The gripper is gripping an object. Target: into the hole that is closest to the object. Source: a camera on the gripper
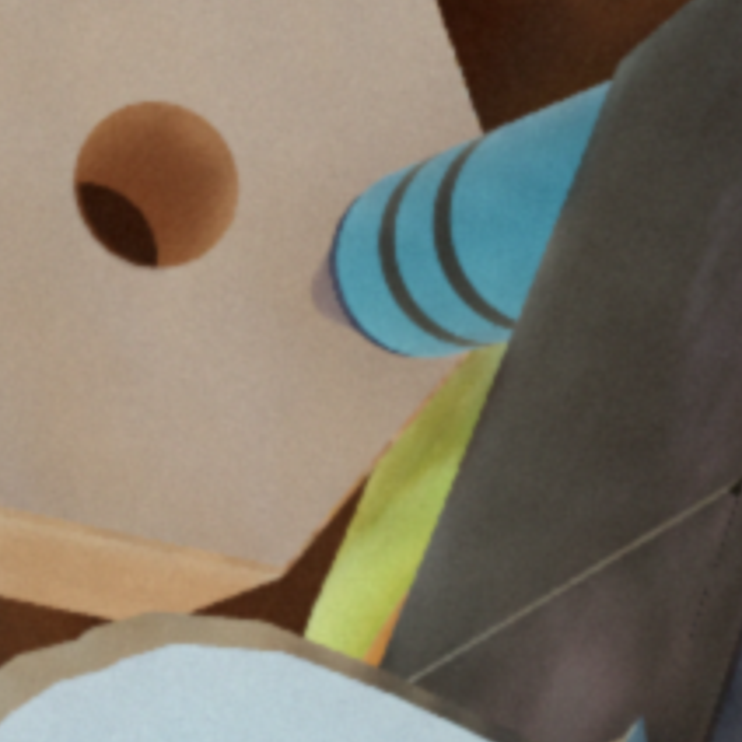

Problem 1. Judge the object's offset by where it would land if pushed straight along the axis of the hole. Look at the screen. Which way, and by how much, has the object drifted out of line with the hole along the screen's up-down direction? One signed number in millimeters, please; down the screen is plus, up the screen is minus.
+10.5 mm
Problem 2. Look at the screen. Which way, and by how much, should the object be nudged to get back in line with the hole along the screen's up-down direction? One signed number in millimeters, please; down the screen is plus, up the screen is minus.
-10.5 mm
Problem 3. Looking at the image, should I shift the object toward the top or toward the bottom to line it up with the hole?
Shift it toward the top of the image.
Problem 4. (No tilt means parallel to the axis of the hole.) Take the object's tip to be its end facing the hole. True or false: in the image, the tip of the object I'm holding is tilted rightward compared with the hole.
False
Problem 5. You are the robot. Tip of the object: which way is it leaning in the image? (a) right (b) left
b
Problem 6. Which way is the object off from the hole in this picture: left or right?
right
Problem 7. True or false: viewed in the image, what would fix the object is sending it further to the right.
False
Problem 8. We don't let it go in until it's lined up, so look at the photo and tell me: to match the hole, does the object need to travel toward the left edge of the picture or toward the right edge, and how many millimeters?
Toward the left edge, 2.5 mm
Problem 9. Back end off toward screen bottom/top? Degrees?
Toward screen bottom, 5°
